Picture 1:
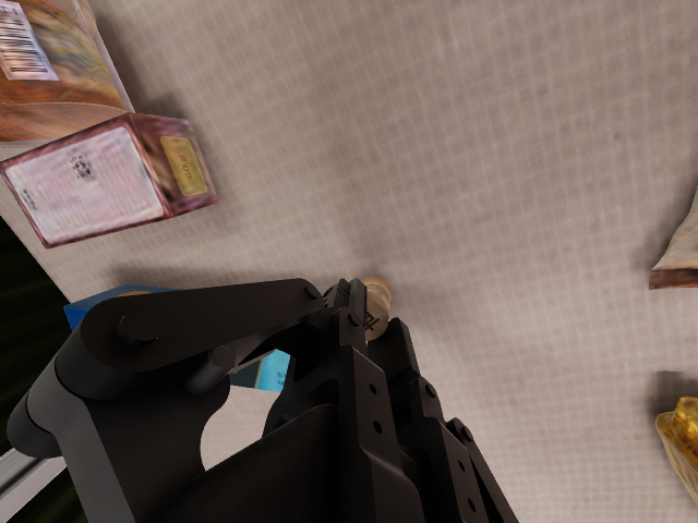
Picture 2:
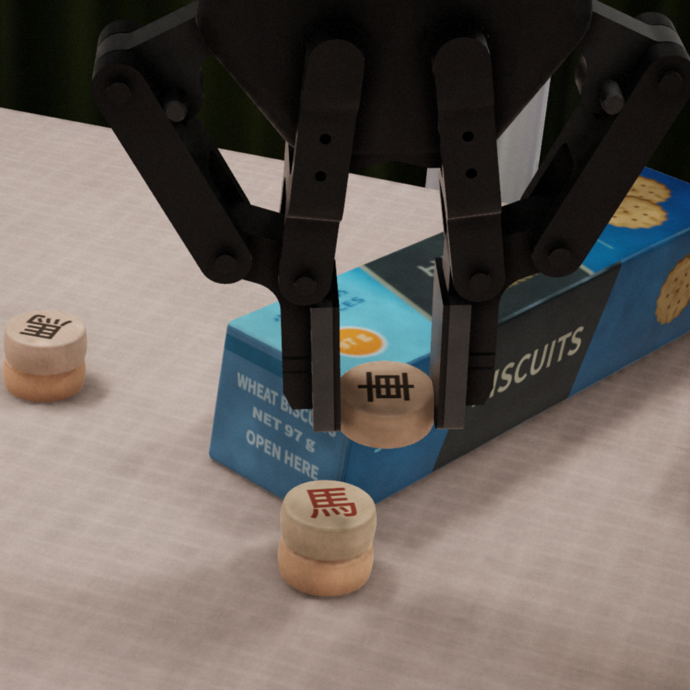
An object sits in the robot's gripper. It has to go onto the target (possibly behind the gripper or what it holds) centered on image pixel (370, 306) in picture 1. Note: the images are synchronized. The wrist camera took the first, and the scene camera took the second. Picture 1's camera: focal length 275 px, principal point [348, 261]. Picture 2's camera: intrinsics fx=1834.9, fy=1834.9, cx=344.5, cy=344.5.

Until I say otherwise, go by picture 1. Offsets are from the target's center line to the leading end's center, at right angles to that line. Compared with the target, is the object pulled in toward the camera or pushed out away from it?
Pulled in
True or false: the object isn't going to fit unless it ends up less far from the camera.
False
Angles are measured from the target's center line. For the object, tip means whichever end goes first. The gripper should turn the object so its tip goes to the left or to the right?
So the tip goes to the right.
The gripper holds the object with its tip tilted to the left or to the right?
The tip is tilted to the left.
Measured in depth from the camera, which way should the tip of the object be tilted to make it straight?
Toward the camera
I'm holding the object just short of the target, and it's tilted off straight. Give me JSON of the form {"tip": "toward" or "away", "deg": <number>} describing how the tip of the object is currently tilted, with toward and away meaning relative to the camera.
{"tip": "away", "deg": 3}
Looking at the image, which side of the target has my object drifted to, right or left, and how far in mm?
Left, 3.1 mm
